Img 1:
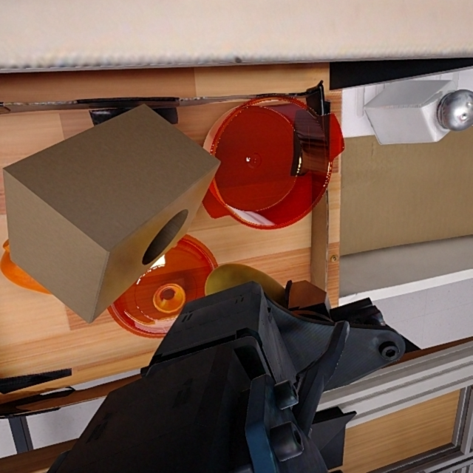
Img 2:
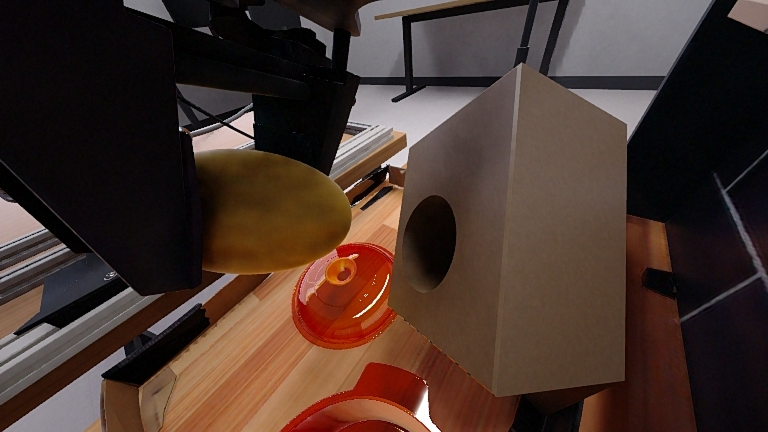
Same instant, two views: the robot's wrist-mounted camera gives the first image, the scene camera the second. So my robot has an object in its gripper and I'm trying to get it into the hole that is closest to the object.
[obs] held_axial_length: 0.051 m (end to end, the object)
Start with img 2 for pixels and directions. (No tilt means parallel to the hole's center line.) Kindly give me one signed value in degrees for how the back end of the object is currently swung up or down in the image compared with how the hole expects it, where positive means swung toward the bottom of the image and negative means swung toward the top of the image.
+7°
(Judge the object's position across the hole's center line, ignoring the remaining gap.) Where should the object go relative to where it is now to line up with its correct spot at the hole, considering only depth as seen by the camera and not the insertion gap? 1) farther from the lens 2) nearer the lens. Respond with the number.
1
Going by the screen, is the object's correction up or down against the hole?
The correction is down on the screen.
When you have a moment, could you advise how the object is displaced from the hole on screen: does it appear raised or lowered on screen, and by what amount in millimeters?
Raised, 3 mm
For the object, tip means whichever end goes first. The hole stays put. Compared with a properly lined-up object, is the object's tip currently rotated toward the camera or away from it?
The tip is rotated 7° toward the camera.
